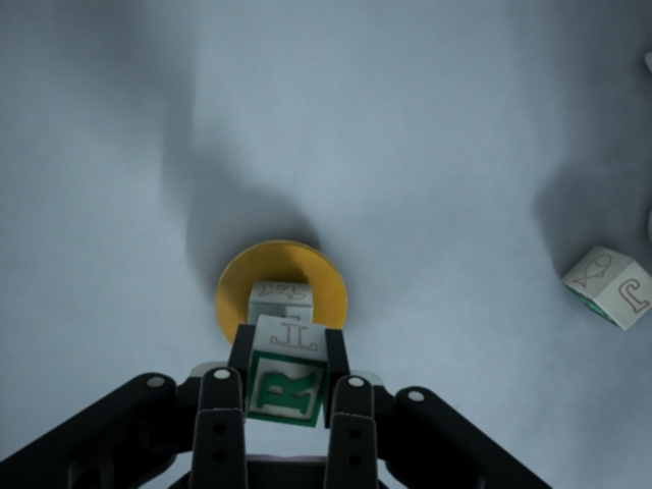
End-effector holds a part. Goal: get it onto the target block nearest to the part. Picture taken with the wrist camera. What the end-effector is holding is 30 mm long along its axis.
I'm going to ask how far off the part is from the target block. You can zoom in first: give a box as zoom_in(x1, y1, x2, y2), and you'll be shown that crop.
zoom_in(210, 270, 380, 440)
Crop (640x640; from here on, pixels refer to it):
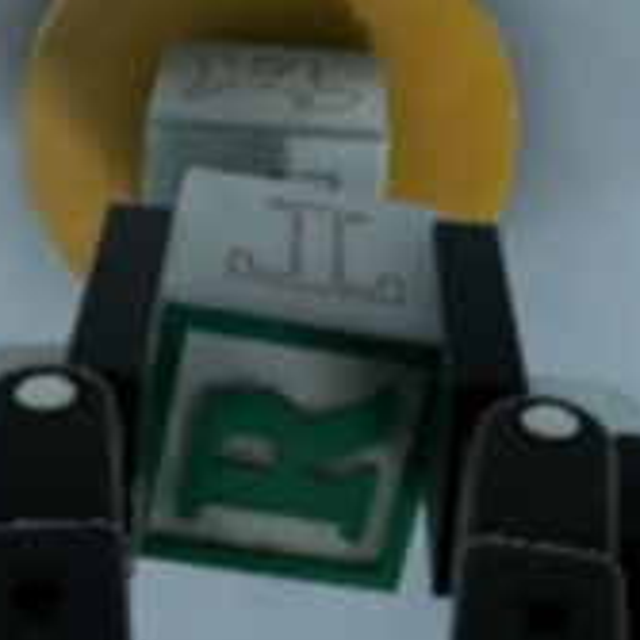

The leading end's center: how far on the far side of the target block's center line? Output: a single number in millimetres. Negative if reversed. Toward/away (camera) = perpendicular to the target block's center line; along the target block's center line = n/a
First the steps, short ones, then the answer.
Leading end at (293, 299), target block at (260, 238)
Gap along the axis ≈ 14.5 mm
Pushed straight on, it lands at (295, 243)
Its miss has a component of 3.1 px away from the camera
Scale that way ≈ 7.29 px/mm
Offset = 3.1 / 7.29 = 0.4 mm
Answer: 0.4

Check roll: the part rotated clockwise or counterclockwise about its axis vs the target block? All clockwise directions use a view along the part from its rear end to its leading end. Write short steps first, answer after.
Across its leading end, its midline runs from (165, 277) to (418, 319)
Matched to the target block, that would run from (163, 291) to (421, 305)
So it's rolled about 7° clockwise
Answer: Clockwise

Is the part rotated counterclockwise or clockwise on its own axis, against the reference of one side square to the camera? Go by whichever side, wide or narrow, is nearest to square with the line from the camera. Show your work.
Across its leading end, its midline runs from (165, 277) to (418, 319)
Square to the camera, that would run from (163, 294) to (421, 303)
So it's rolled about 8° clockwise
Answer: Clockwise

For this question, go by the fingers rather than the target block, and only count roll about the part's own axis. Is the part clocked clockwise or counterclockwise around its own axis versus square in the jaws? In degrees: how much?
Clockwise, 7°

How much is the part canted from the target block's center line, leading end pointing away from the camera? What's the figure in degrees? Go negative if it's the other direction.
-2
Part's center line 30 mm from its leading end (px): (285, 452)
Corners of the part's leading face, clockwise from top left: (188, 160), (446, 205), (392, 429), (143, 390)
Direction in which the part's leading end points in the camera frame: [-0.06, -0.28, 0.96]
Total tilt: 2°
